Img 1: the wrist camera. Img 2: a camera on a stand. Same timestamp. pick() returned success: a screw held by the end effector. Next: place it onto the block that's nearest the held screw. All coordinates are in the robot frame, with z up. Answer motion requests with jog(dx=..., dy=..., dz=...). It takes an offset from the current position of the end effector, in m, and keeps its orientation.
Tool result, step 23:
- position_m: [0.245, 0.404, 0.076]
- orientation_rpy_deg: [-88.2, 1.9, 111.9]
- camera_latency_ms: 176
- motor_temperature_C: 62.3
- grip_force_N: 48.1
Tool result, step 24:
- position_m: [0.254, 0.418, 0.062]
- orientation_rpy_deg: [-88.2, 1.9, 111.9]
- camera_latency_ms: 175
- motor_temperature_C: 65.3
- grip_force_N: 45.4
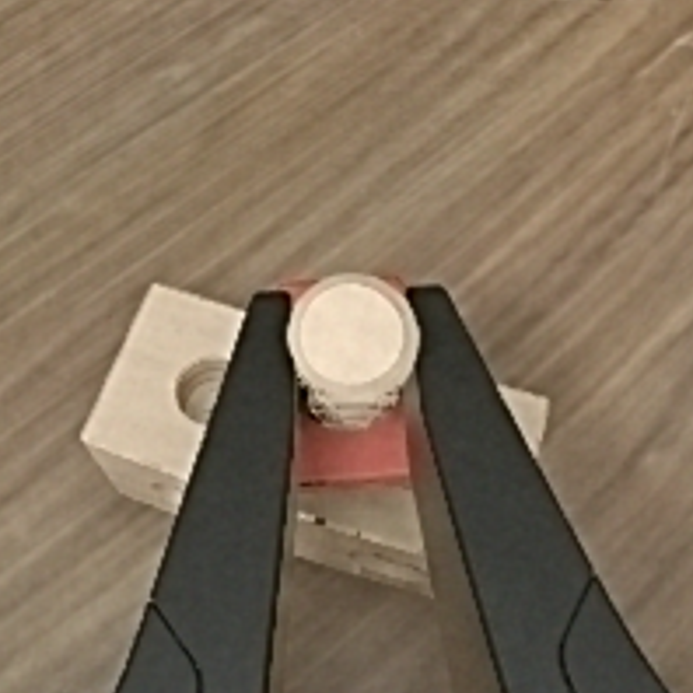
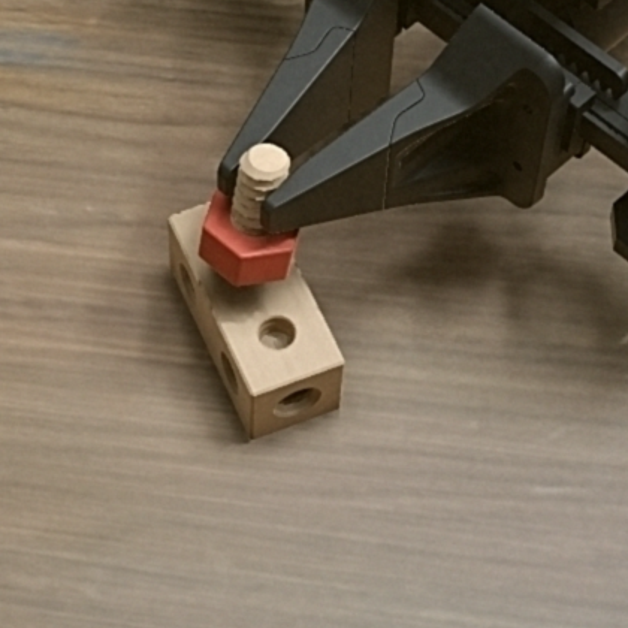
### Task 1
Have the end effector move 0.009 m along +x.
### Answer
jog(dx=0.009, dy=0.000, dz=0.000)
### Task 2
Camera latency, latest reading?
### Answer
175 ms
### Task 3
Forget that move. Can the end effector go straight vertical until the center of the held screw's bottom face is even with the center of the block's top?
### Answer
jog(dx=0.000, dy=0.000, dz=-0.013)
